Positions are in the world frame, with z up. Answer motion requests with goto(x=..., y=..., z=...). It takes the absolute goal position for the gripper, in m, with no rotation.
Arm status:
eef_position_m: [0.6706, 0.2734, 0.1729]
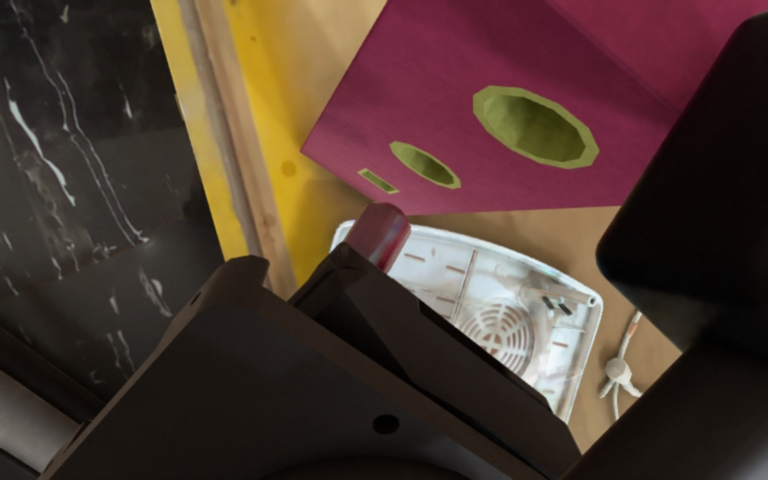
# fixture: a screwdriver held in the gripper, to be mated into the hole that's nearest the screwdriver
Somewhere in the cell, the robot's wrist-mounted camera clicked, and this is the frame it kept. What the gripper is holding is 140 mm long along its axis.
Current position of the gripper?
[0.6706, 0.2734, 0.1729]
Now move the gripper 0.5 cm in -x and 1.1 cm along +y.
goto(x=0.6656, y=0.2844, z=0.1729)
